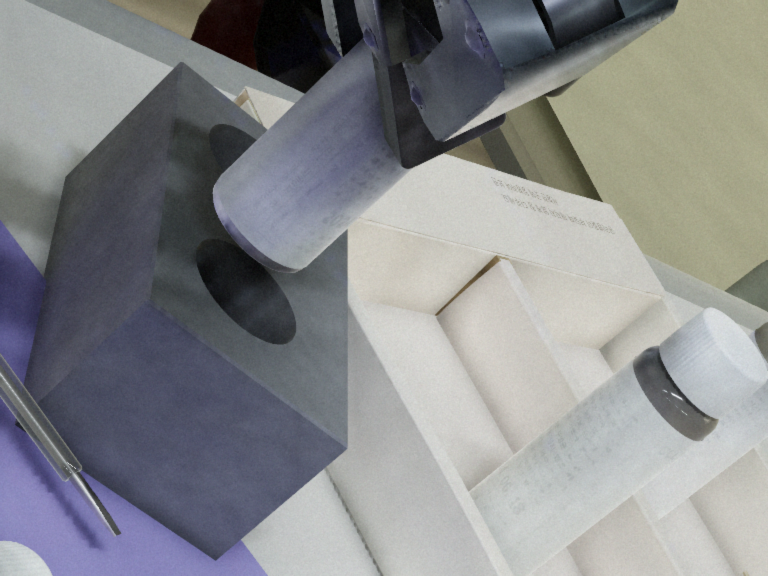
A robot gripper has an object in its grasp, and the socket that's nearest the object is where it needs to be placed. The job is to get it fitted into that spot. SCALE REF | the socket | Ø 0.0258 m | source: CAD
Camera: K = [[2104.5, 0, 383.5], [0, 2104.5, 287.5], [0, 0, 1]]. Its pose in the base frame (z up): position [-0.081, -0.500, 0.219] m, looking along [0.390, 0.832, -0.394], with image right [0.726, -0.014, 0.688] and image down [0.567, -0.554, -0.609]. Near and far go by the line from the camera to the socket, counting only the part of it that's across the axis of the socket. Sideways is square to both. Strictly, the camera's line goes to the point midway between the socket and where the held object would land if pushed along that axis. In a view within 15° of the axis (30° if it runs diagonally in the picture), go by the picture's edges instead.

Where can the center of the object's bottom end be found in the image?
[255, 229]
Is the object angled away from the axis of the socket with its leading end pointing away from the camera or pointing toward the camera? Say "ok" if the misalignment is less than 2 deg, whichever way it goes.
ok
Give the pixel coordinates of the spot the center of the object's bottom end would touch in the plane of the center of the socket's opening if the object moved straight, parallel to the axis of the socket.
[223, 258]
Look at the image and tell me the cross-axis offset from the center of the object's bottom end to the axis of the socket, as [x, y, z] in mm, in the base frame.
[6.2, -5.1, 0.0]
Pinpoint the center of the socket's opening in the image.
[246, 291]
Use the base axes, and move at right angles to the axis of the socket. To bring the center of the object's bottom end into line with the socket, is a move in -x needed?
no
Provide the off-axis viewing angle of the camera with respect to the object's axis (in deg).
65 deg
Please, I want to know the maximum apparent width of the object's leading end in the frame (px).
121 px
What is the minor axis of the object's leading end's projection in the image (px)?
51 px
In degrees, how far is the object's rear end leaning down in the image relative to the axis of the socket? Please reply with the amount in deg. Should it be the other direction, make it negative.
0
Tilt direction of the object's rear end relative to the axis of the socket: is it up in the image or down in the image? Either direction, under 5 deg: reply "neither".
neither
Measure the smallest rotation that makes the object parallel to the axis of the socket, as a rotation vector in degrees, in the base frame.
[0, 0, 0]
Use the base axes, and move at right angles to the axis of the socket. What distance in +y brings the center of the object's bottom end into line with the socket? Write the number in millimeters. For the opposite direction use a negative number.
-5.1
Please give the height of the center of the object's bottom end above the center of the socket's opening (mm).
9.1 mm
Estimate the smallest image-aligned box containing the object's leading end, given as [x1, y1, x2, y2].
[209, 182, 300, 276]
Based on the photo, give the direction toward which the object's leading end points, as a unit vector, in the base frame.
[0.01, 0.00, -1.00]
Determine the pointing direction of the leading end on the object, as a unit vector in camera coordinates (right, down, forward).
[-0.68, 0.61, 0.40]
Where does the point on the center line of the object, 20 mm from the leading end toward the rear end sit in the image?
[325, 163]
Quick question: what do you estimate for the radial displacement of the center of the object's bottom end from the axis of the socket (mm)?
8.0 mm
